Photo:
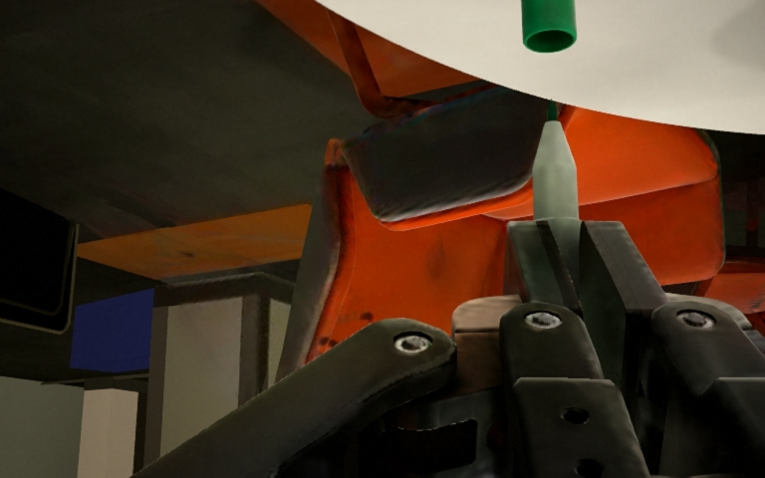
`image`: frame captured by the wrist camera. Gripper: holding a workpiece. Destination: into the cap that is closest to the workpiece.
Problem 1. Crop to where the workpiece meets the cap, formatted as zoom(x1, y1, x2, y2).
zoom(360, 0, 680, 320)
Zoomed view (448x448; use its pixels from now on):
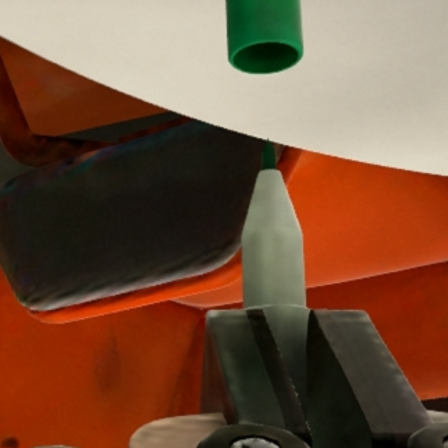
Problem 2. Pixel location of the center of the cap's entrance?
(265, 57)
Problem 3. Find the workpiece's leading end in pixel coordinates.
(267, 137)
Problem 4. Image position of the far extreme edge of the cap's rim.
(266, 72)
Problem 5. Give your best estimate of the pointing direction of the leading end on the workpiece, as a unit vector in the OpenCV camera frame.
[0.00, -0.98, 0.18]
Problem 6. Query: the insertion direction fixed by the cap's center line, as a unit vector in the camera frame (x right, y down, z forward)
[0.01, -0.96, 0.27]
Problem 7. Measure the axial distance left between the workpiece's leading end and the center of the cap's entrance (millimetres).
13.3 mm
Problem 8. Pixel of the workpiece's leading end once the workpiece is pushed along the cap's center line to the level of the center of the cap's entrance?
(263, 51)
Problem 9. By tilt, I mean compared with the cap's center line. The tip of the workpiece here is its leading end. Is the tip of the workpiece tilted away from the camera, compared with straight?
No
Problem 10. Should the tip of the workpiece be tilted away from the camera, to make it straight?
Yes
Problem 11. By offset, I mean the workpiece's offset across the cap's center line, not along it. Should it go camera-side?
No.
